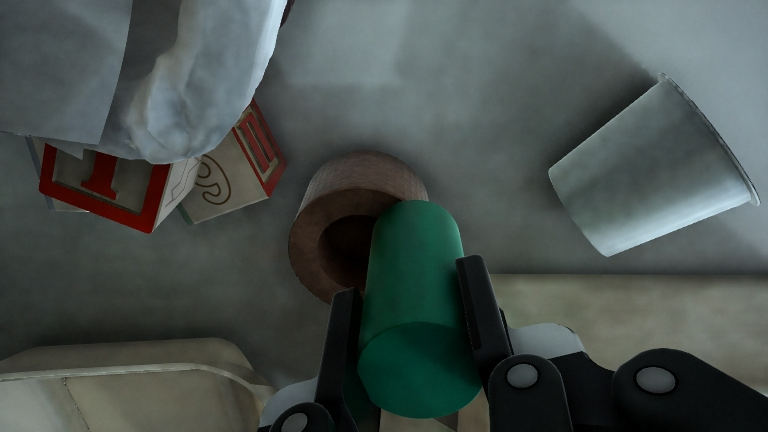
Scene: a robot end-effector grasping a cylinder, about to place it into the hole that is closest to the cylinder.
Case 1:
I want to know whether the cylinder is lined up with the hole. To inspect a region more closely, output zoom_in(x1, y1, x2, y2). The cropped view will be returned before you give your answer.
zoom_in(250, 132, 550, 432)
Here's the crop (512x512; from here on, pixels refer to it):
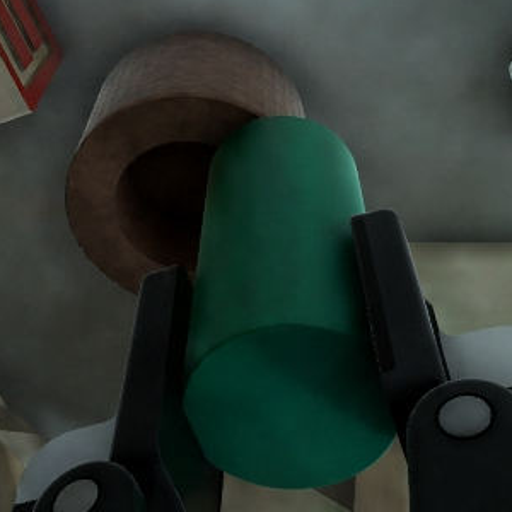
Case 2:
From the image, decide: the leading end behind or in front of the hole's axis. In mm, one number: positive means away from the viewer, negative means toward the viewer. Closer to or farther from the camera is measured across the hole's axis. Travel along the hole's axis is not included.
-7.0
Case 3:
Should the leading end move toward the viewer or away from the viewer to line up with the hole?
Away
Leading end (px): [282, 181]
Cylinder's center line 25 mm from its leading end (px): [286, 256]
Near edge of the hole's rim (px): [189, 140]
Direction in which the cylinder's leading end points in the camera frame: [0.03, -0.46, 0.89]
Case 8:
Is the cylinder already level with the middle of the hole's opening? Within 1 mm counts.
Yes
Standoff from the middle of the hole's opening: 0.4 mm
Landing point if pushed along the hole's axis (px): [282, 180]
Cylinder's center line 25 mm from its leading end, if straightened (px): [288, 256]
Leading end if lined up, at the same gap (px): [189, 209]
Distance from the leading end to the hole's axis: 19.2 mm
